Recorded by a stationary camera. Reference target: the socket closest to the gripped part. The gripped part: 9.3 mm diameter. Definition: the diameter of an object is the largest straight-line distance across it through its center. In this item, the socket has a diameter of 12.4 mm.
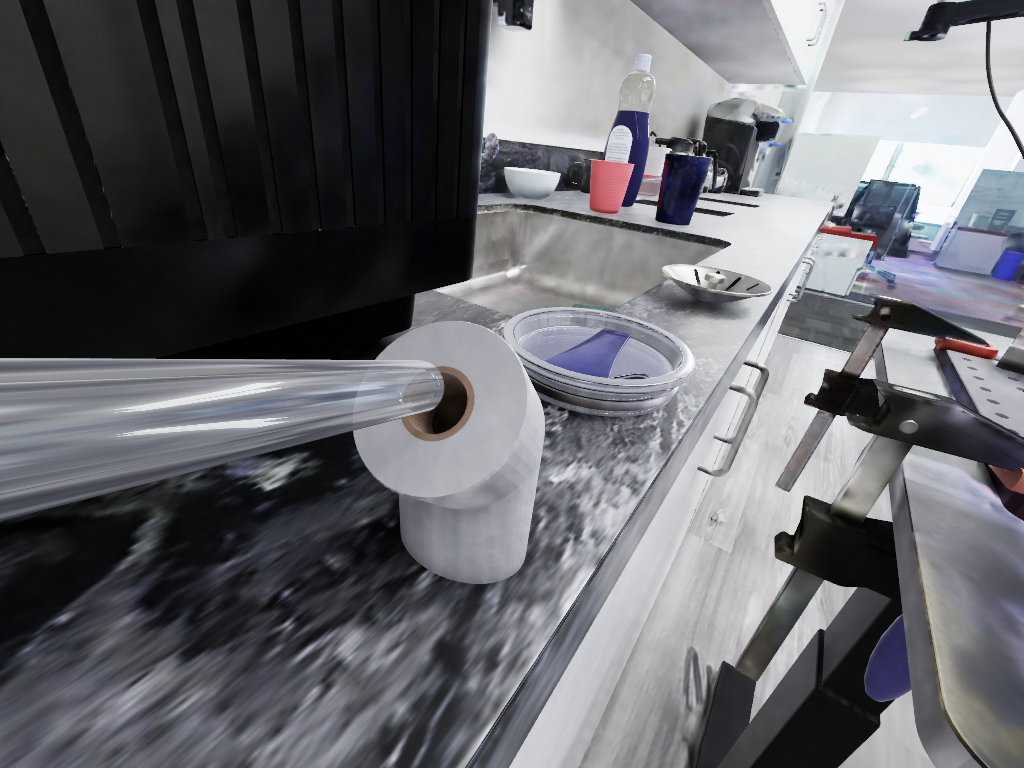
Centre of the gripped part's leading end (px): (420, 386)
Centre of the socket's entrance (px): (436, 402)
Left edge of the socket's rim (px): (406, 404)
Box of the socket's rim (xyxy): [406, 372, 467, 434]
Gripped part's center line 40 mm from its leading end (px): (213, 412)
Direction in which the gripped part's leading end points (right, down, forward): [0.25, -0.05, 0.97]
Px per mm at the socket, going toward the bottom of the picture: 4.9
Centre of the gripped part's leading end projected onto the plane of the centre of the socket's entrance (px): (435, 399)
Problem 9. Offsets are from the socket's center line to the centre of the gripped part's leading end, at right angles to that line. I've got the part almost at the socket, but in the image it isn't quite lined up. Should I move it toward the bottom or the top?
bottom
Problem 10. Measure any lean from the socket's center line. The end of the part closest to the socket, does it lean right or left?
It leans right.
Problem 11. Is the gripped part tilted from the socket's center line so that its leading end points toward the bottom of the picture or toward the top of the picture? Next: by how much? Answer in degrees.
Up, 23°
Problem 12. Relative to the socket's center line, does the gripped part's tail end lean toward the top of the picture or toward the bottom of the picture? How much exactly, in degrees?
Down, 23°
